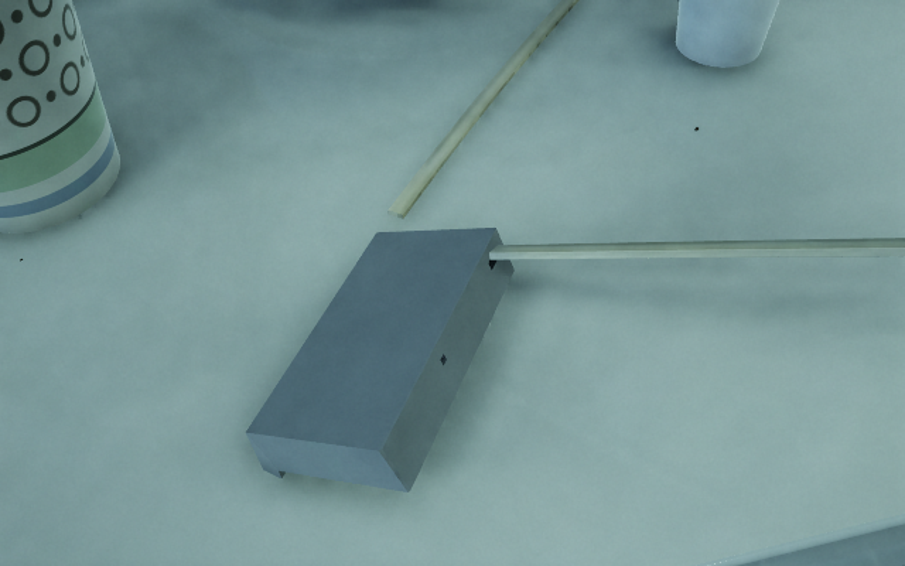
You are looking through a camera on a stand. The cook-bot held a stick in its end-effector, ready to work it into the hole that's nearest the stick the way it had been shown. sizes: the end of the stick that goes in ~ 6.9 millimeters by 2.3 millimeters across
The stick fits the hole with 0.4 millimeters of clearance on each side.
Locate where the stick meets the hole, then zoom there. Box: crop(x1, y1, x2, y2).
crop(430, 200, 580, 350)
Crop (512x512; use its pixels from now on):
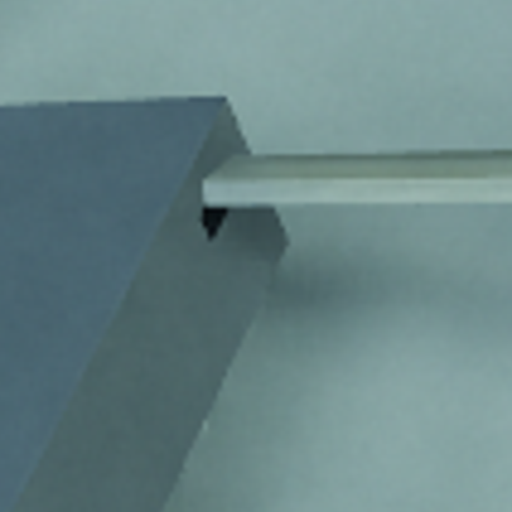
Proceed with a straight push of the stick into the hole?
Not yet. Roll the stick 21° counterclockwise, as seen from its rear end. Shift the stick 1.7 mm toward the bottom of the picture and 3.5 mm to the far side. Then push it straight in.
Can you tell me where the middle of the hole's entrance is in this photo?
(220, 199)
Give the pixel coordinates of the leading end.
(219, 180)
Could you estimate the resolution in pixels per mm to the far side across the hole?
5.4
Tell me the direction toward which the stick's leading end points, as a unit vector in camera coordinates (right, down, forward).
[-0.85, -0.01, 0.53]
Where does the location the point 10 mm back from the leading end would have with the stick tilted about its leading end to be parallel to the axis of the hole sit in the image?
(324, 178)
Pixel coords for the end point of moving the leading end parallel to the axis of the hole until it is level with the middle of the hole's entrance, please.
(201, 181)
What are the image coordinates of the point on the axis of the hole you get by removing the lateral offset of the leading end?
(239, 199)
